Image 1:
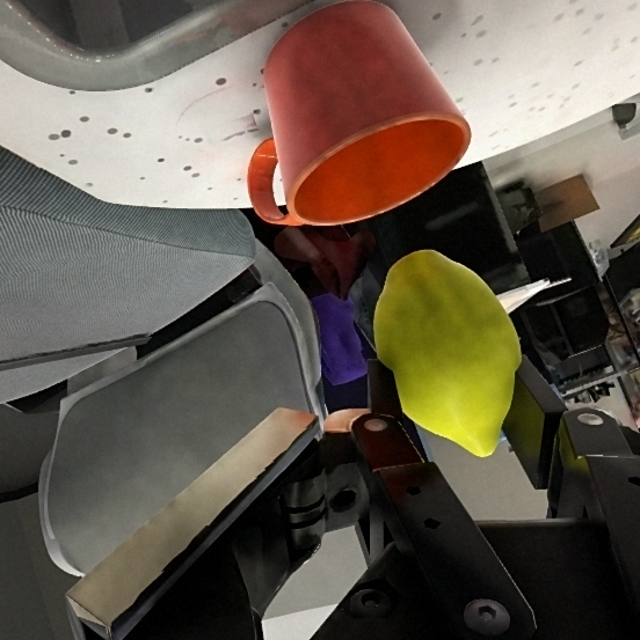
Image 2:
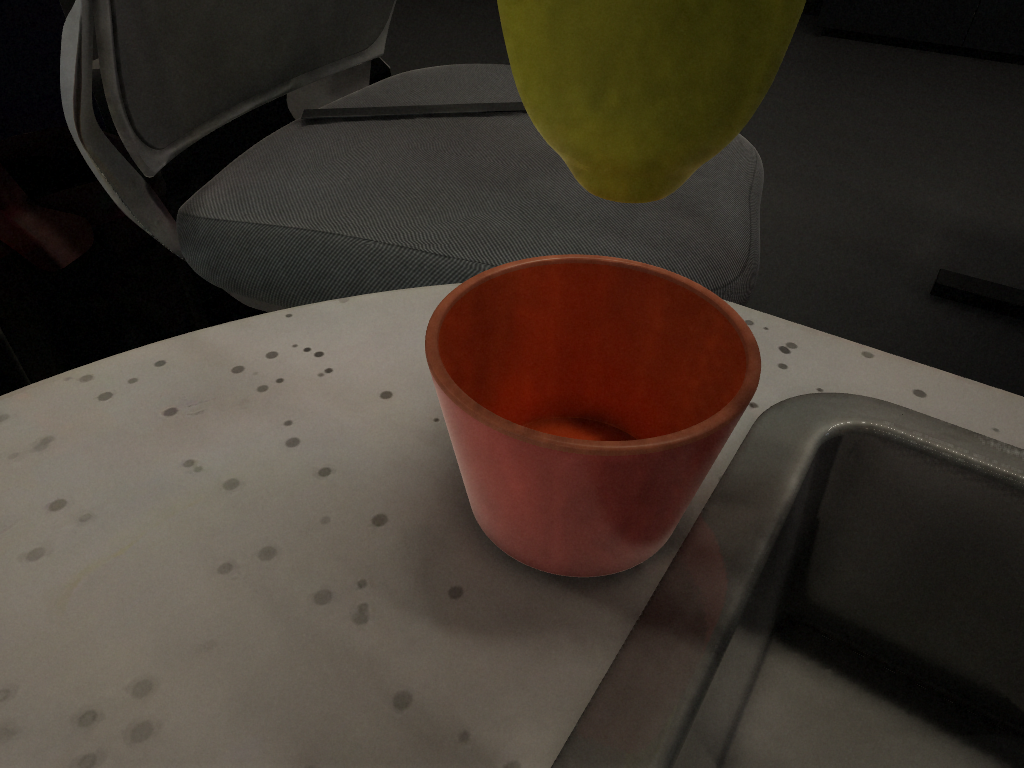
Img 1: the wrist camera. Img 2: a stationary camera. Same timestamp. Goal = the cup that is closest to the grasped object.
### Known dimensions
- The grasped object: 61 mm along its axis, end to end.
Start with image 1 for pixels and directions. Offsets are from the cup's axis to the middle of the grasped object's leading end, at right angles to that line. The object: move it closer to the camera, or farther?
Farther
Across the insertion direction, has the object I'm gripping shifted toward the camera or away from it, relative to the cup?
It has shifted toward the camera.
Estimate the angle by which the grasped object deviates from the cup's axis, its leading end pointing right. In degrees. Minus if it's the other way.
1
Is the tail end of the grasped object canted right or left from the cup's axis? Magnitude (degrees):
left, 1 degree
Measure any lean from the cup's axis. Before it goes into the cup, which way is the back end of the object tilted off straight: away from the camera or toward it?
The back end is tilted 4° away from the camera.
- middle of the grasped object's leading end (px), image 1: (410, 254)
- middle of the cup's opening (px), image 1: (379, 178)
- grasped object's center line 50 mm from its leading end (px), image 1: (472, 418)
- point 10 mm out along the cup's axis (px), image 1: (391, 208)
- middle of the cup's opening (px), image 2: (590, 332)
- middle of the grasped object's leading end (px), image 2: (629, 195)
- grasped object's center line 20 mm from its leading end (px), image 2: (640, 44)
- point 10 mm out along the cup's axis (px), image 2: (596, 282)
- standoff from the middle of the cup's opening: 26.3 mm
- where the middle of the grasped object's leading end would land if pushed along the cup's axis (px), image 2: (609, 340)
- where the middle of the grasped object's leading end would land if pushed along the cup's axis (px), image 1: (378, 172)
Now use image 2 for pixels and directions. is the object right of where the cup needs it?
yes
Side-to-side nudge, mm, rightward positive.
-3.4 mm
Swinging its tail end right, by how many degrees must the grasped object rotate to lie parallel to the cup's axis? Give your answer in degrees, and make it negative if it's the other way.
3
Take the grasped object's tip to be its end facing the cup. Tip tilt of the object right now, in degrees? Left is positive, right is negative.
-3°
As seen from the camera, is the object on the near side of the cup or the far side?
near
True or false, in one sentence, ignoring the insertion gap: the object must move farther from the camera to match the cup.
True, it must move farther from the camera.
